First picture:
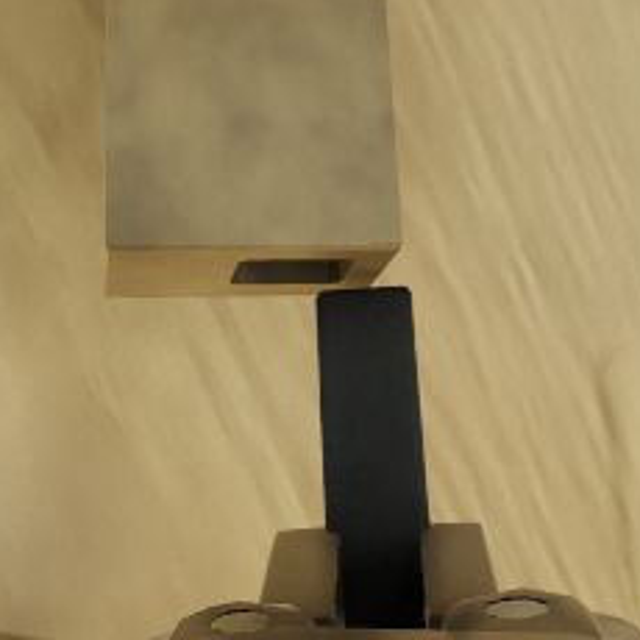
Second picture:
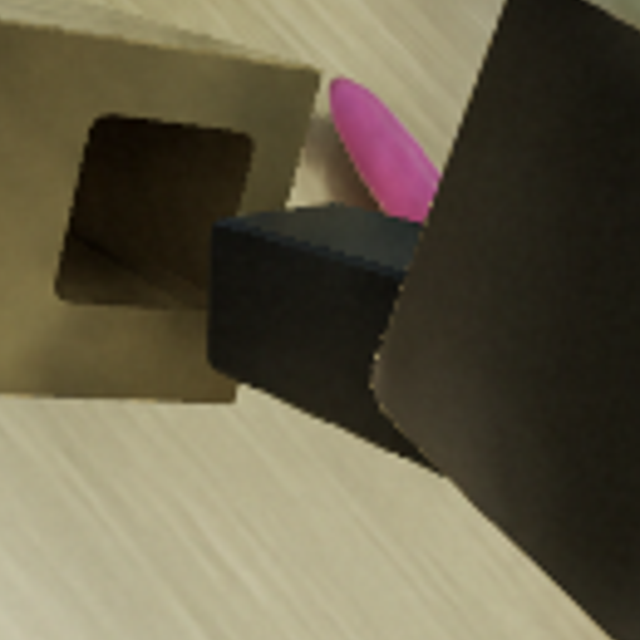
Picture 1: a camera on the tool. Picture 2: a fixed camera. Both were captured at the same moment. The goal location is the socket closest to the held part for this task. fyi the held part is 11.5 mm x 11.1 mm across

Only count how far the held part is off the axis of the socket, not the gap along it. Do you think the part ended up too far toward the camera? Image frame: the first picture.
No
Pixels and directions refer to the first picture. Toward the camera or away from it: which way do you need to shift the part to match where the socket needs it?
Toward
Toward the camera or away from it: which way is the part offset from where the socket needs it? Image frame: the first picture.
Away
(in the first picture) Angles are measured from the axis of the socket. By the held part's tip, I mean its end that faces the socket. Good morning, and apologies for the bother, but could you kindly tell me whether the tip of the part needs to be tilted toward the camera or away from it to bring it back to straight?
Toward
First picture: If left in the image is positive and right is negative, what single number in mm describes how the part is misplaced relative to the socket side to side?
-8.5 mm
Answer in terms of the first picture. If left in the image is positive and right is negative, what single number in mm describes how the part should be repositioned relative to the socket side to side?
+8.5 mm
